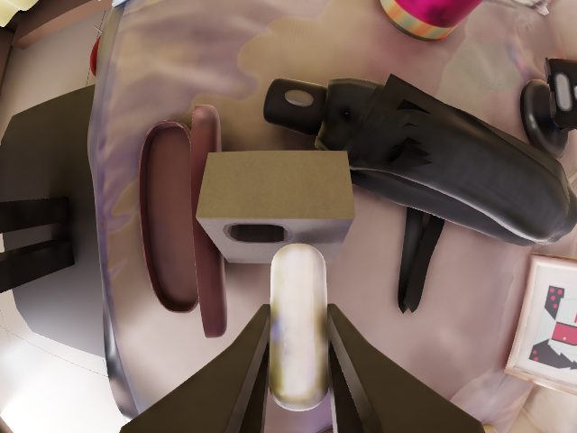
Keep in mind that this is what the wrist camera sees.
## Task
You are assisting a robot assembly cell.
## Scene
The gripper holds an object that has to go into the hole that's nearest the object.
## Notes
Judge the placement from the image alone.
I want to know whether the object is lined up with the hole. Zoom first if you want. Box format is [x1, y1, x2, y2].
[140, 143, 430, 433]
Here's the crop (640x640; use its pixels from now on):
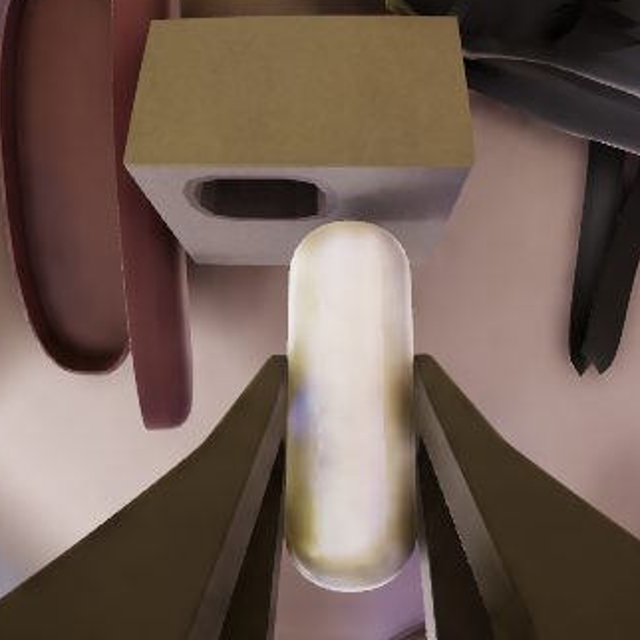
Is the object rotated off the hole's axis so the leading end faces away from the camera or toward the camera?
away
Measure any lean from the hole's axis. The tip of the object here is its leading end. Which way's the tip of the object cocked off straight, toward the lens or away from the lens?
Away
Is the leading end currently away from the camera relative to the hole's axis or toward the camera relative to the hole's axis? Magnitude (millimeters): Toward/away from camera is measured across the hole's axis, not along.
away, 5 mm
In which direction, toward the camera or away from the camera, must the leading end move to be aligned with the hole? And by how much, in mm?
toward, 5 mm
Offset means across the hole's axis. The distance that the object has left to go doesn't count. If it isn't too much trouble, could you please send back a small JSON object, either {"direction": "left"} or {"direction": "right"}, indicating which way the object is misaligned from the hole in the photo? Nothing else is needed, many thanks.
{"direction": "right"}
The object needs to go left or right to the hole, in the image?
Left
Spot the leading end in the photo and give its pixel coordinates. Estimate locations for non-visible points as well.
[349, 226]
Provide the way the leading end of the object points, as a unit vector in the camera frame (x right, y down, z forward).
[0.00, -0.88, 0.47]
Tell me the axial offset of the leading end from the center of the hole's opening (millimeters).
3 mm
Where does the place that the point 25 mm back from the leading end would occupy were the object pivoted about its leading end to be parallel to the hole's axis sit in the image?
[349, 350]
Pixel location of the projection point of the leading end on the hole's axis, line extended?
[259, 213]
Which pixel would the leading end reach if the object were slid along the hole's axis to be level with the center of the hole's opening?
[349, 212]
